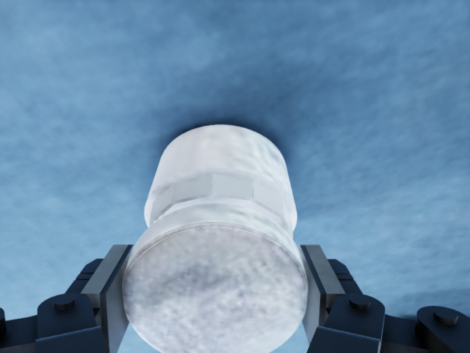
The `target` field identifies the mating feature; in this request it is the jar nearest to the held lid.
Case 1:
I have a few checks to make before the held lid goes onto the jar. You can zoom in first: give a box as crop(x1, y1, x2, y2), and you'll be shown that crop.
crop(90, 103, 340, 353)
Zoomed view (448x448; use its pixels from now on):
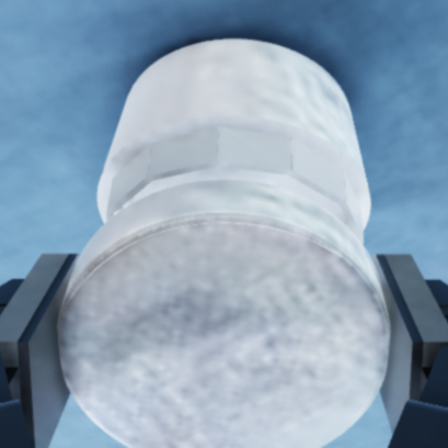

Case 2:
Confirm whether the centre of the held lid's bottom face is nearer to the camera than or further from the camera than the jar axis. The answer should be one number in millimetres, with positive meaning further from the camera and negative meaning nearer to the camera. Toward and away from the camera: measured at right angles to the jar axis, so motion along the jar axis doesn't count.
-0.1

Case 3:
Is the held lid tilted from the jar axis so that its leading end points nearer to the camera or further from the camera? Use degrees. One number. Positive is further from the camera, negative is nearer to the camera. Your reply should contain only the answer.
20

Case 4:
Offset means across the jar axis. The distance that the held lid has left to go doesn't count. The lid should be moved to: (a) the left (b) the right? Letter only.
b

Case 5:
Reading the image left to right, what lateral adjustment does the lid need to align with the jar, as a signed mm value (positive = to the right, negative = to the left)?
+0.7 mm

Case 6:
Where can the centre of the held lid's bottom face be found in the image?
(226, 311)

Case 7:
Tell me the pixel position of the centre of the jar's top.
(232, 246)

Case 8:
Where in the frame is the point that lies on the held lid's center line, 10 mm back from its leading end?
(224, 350)

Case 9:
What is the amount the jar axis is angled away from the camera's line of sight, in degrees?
55°

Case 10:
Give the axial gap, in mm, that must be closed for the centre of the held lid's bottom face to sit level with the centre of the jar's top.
14.3 mm

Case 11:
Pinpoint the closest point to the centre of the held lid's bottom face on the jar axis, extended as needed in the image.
(229, 312)

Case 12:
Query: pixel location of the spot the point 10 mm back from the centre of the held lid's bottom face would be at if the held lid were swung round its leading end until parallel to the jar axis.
(223, 363)
